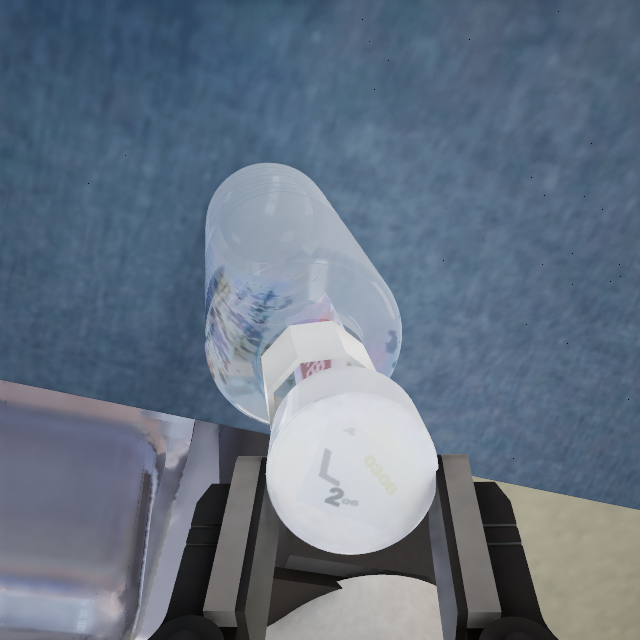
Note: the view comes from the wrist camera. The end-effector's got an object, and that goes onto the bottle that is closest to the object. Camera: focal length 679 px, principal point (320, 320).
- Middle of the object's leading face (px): (346, 437)
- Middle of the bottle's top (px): (325, 405)
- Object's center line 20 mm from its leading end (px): (352, 474)
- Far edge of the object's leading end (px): (365, 503)
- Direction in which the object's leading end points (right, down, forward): [-0.02, -0.19, 0.98]
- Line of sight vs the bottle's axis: 32 deg
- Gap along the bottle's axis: 8.2 mm
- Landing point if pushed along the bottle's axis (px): (339, 417)
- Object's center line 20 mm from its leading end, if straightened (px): (365, 494)
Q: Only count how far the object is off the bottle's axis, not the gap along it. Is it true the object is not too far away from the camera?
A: No
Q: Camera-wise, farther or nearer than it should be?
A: Farther
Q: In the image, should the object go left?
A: Yes
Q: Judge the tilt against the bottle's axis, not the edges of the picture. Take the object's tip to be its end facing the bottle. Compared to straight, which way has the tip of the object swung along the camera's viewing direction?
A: Away from the camera
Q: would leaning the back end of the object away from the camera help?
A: yes
